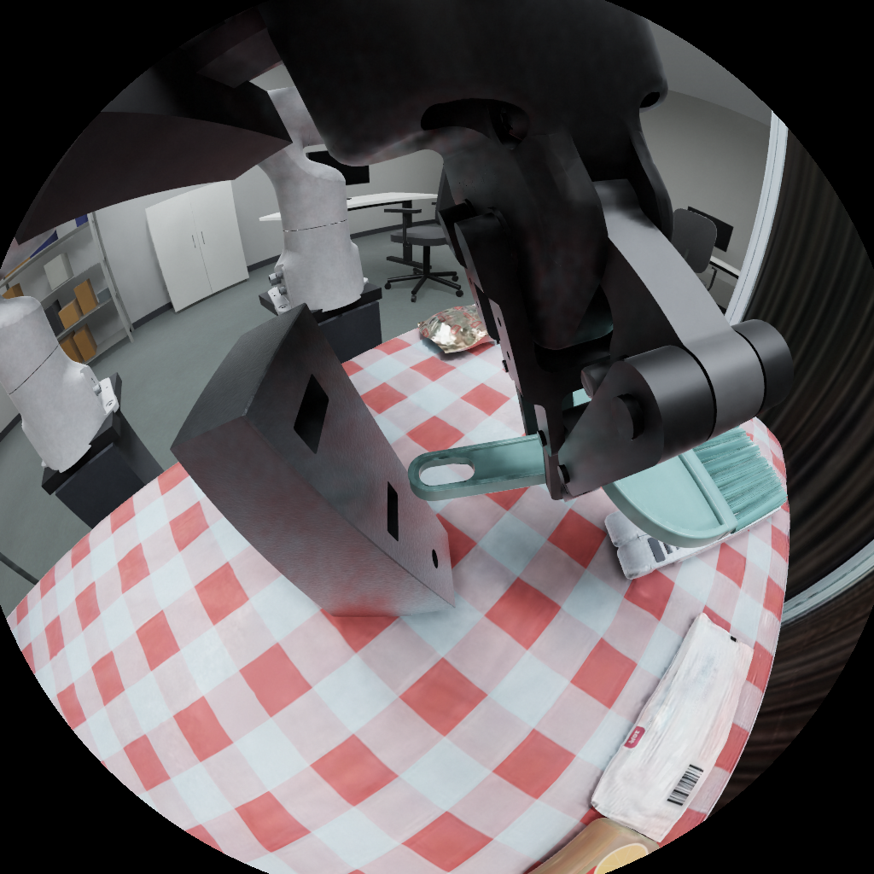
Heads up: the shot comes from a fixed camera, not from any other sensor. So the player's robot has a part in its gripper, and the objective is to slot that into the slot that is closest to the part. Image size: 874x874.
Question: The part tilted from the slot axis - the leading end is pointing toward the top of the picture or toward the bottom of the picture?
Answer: Up
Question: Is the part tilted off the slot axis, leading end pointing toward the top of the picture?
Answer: Yes
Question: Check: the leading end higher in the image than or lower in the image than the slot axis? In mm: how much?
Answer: Higher, 11 mm
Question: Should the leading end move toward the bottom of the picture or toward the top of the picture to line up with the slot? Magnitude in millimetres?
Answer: Down, 11 mm
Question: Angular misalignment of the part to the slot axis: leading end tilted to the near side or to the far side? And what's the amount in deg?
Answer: Near side, 13°
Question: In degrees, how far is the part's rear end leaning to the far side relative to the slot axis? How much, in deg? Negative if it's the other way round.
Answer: +13
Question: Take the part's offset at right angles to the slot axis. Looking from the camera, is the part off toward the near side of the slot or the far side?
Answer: Near side
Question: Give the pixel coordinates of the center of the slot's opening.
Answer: (392, 511)
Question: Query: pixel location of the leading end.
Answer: (408, 479)
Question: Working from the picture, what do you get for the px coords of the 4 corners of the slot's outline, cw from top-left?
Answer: (387, 480), (397, 494), (398, 542), (387, 531)
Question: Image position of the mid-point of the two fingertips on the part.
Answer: (561, 452)
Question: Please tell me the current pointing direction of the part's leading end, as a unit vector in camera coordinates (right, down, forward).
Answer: [-0.99, 0.14, -0.05]
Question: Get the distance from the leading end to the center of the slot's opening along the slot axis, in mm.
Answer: 10 mm
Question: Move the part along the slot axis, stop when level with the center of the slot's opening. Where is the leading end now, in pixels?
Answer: (385, 485)
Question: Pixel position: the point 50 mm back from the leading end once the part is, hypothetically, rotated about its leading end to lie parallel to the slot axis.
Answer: (531, 448)
